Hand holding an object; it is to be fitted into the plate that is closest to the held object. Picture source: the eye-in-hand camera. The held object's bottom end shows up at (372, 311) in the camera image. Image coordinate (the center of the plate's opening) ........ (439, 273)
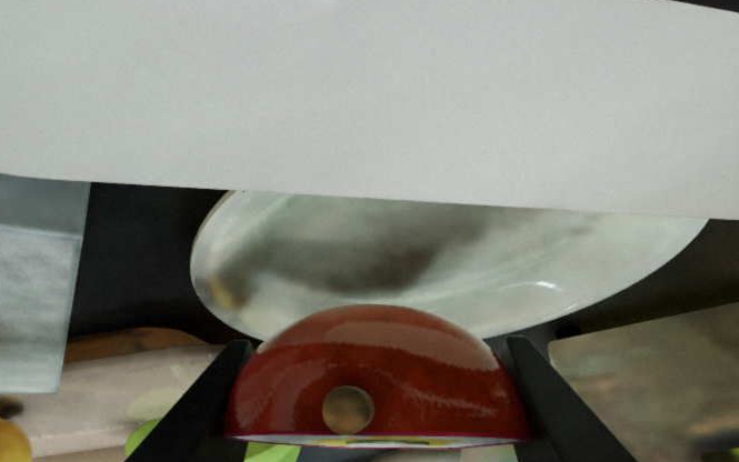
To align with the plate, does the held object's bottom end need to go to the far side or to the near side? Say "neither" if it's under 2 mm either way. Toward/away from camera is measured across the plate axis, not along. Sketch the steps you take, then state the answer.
Leading end at (372, 311), plate at (439, 273)
Gap along the axis ≈ 4.5 mm
Pushed straight in, it lands at (369, 291)
Its miss has a component of 6.0 px to the far side
Scale that way ≈ 1.95 px/mm
Offset = 6.0 / 1.95 = 3.1 mm
Answer: Near side

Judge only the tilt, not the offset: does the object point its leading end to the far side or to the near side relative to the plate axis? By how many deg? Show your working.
Leading end at (372, 311)
20 mm back along its center line: (375, 410)
If it were straight, that would be at (388, 407)
The difference has a component of 2.0 px to the far side
At about 1.18 px/mm, that's 2.0 / 1.18 = 1.7 mm
Its tail end leans asin(1.7 / 20) = 5° that way, so its leading end points to the near side
Answer: Near side, 5°

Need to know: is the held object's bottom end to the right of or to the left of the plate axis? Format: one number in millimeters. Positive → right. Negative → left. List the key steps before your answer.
Leading end at (372, 311), plate at (439, 273)
Gap along the axis ≈ 4.5 mm
Pushed straight in, it lands at (369, 291)
Its miss has a component of 71.5 px left
Scale that way ≈ 4.81 px/mm
Offset = 71.5 / 4.81 = 14.9 mm
Answer: -14.9

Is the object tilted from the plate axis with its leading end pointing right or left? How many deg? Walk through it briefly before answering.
Leading end at (372, 311)
20 mm back along its center line: (375, 410)
If it were straight, that would be at (388, 407)
The difference has a component of 13.6 px left
At about 5.15 px/mm, that's 13.6 / 5.15 = 2.6 mm
Its tail end leans asin(2.6 / 20) = 7° that way, so its leading end points right
Answer: Right, 7°

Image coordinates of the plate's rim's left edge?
(222, 312)

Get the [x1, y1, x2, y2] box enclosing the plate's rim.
[206, 111, 694, 349]

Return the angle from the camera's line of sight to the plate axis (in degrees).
66°

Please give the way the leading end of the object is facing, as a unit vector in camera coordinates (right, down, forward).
[0.02, -0.92, 0.40]
